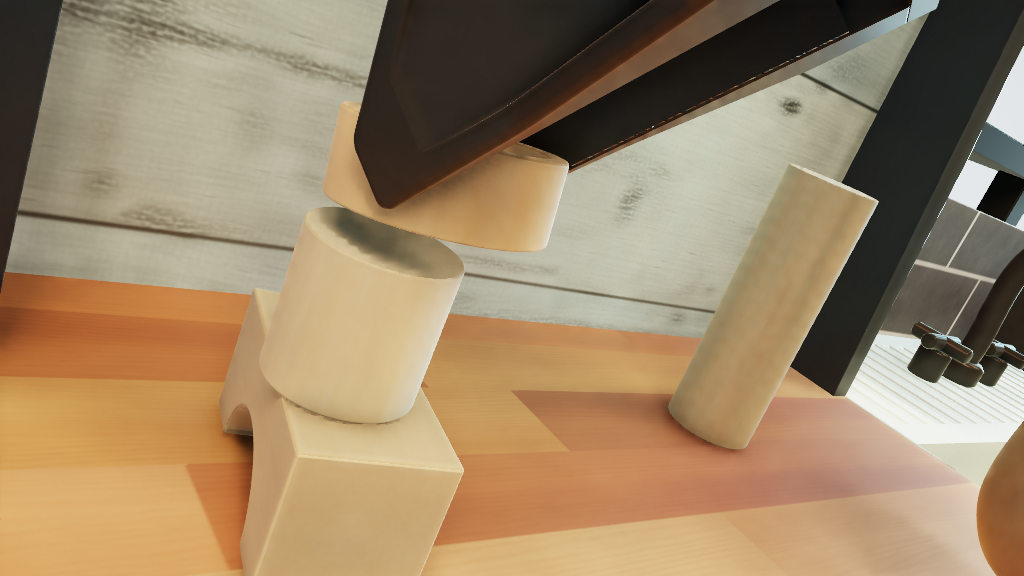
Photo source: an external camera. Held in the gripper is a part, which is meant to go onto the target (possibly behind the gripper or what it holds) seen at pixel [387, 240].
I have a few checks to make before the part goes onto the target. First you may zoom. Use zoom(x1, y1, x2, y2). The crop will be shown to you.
zoom(200, 10, 660, 470)
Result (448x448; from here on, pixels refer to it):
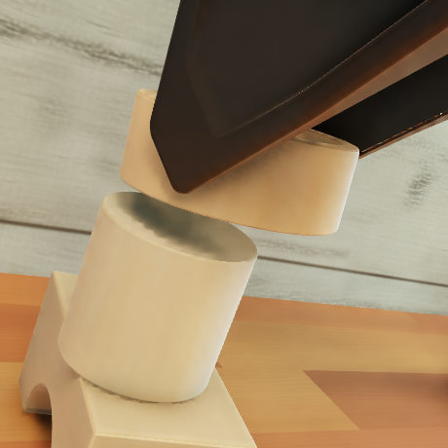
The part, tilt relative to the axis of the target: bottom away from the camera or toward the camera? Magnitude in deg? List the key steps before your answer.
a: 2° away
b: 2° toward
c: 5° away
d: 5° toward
If it were straight, the part would be seen about 75° from end-on
It's seen about 80° from end-on
Its back end leans 80 - 75 = 5° away from the camera, so its bottom points toward the camera
Answer: d
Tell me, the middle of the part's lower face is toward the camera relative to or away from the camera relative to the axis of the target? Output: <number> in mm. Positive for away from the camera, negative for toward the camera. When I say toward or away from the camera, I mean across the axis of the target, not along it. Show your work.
Bottom at x=230, y=201, target at x=182, y=224
Gap along the axis ≈ 6.0 mm
Pushed straight on, it lands at x=219, y=230
Its miss has a component of 6.4 px away from the camera
Scale that way ≈ 1.63 px/mm
Offset = 6.4 / 1.63 = 3.9 mm
Answer: 3.9
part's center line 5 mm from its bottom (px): x=236, y=174
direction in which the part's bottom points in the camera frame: [-0.26, 0.94, 0.23]
